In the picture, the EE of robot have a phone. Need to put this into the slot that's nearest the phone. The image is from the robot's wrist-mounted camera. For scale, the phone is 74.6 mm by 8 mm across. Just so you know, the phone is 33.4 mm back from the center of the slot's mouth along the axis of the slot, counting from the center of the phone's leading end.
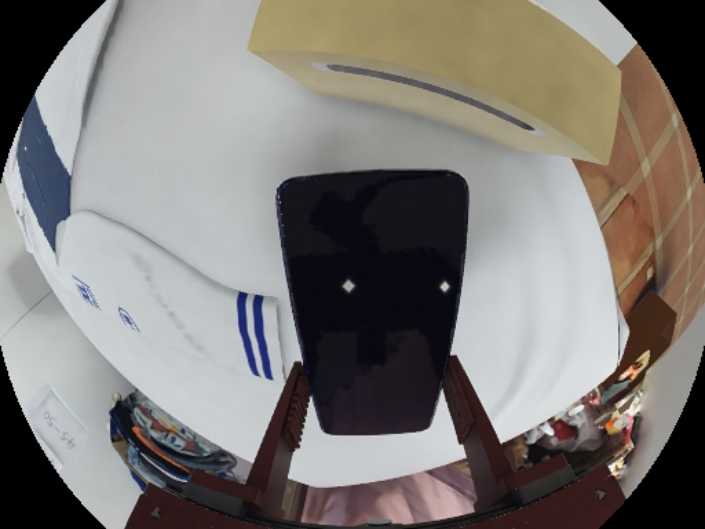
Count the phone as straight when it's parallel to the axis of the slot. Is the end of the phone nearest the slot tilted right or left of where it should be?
left
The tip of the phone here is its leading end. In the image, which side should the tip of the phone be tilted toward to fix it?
Right
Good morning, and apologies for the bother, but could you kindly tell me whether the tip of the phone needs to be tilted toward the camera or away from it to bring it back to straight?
Toward
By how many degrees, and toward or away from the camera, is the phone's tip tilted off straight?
5 degrees, away from the camera.
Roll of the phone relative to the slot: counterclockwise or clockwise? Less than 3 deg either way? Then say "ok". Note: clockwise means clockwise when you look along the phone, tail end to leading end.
clockwise
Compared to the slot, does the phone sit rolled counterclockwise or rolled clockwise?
clockwise
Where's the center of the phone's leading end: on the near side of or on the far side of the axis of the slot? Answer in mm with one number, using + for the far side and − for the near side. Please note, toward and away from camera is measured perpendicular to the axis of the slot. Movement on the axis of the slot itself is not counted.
5.4
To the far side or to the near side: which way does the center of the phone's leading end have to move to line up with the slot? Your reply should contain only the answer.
near side
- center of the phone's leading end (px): (372, 168)
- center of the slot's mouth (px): (438, 90)
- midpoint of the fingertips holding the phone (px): (376, 376)
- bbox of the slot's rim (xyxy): [324, 63, 538, 130]
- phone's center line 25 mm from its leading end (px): (375, 234)
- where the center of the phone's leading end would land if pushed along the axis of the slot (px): (392, 82)
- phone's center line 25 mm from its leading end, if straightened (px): (358, 231)
